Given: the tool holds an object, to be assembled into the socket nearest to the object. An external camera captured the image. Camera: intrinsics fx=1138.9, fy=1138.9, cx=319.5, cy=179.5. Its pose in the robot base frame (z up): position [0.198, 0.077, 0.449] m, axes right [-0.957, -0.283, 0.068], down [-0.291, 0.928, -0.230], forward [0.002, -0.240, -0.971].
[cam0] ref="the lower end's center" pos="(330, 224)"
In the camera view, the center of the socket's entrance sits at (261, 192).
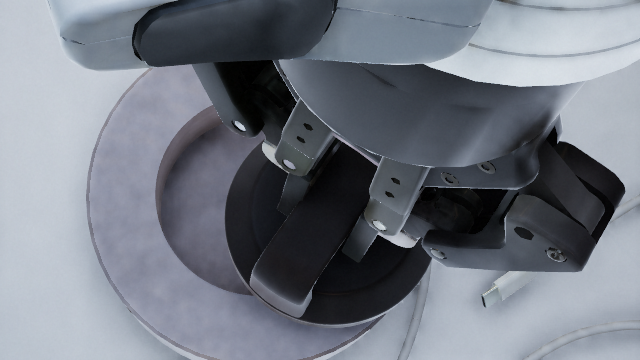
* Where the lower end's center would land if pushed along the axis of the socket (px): (330, 225)
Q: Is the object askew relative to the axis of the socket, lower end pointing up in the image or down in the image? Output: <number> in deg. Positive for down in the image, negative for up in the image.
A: -1
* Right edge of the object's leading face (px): (435, 225)
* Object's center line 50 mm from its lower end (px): (341, 196)
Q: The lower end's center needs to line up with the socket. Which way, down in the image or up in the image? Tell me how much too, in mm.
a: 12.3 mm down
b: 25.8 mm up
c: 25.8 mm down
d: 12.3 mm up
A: d
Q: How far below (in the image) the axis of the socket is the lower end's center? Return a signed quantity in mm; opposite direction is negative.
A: 12.3
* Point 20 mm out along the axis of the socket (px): (262, 179)
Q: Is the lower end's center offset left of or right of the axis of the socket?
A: Right
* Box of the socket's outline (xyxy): [155, 93, 365, 295]
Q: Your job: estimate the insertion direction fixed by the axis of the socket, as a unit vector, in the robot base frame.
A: [0.00, 0.00, -1.00]
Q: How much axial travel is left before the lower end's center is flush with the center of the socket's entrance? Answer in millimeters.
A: Can't tell exactly when looking along the axis: probably 0 to 39 mm. A side view would settle it.
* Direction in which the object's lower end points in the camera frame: [-0.06, 0.22, 0.97]
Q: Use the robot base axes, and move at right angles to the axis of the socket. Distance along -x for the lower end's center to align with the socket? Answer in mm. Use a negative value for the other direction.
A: -28.1
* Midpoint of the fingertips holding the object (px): (334, 211)
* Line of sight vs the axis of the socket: 13°
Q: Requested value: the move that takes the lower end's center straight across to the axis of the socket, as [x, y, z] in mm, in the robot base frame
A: [28.1, -4.5, 0.0]
